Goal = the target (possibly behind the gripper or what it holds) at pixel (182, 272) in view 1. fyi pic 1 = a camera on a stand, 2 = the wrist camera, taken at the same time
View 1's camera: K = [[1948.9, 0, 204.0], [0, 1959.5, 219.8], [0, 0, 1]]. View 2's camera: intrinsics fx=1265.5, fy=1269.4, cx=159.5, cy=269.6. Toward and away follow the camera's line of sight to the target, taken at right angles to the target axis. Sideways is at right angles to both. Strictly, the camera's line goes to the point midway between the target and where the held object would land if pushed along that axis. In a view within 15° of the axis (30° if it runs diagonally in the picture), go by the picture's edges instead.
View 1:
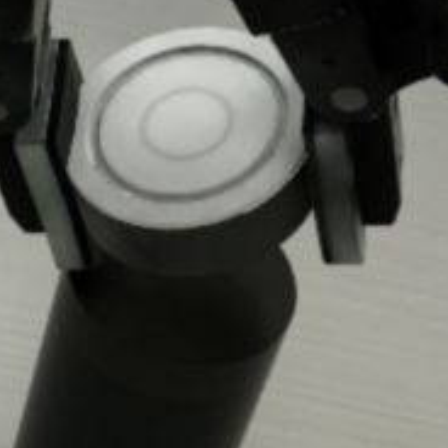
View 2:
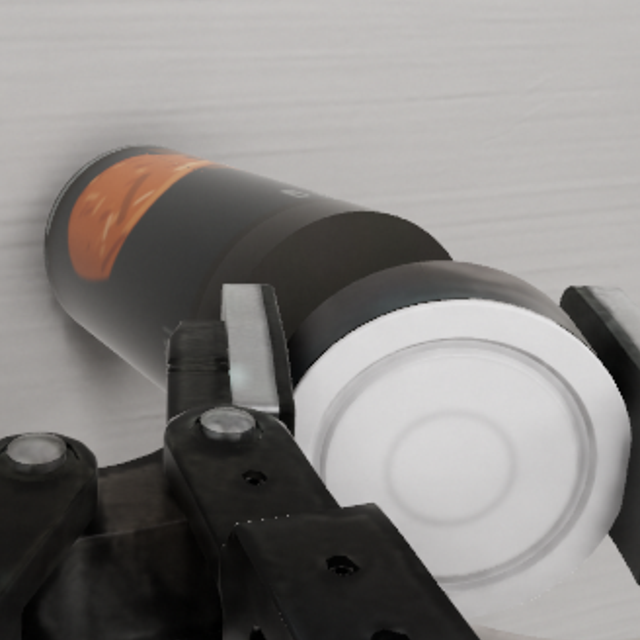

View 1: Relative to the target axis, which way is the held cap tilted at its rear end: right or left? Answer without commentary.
left
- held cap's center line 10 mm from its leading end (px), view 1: (189, 134)
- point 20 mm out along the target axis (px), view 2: (429, 396)
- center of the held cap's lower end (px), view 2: (430, 417)
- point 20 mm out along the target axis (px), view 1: (210, 191)

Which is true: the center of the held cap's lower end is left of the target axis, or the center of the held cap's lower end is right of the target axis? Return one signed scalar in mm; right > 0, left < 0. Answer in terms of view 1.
-2.4

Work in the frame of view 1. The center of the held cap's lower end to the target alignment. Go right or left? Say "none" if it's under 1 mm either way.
right

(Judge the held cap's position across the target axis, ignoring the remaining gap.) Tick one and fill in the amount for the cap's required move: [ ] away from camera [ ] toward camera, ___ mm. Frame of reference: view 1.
Away from camera, 1.4 mm

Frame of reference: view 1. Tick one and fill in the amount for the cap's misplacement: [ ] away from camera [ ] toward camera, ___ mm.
Toward camera, 1.4 mm
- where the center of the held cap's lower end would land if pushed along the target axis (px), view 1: (167, 273)
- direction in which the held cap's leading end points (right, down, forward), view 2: [0.02, -0.35, 0.94]
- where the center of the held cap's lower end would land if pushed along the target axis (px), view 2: (335, 363)
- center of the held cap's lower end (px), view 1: (200, 174)
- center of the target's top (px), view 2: (351, 354)

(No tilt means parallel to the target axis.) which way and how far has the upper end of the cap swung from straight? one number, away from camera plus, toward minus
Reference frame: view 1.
-11.4°
